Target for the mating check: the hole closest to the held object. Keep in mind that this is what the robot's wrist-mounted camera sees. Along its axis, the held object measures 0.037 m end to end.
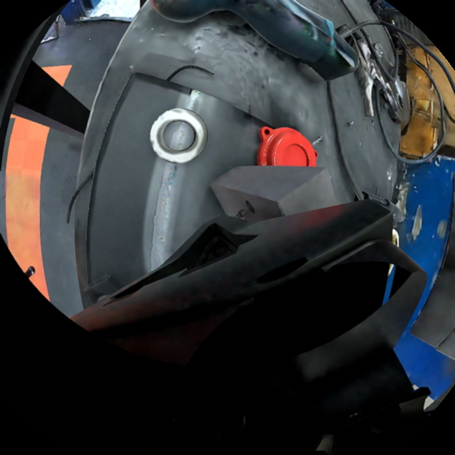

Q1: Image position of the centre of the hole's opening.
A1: (250, 207)
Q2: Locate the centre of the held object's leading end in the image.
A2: (244, 212)
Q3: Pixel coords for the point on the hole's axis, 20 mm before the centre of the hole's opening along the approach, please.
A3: (215, 229)
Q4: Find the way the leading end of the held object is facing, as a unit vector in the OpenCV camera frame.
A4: [0.83, -0.54, 0.13]
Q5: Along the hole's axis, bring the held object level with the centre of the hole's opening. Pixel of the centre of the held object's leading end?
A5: (247, 210)
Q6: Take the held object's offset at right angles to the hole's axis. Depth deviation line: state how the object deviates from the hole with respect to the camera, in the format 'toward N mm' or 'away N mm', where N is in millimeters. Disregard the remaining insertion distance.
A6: away 8 mm
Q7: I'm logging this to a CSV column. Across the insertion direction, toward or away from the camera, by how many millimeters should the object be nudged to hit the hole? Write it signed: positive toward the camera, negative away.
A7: 8
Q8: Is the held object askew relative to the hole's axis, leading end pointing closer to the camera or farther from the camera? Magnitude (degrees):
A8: Can't tell exactly from this view: somewhere between 23 degrees closer and 5 degrees farther. I'd look again from closer, or from another side.
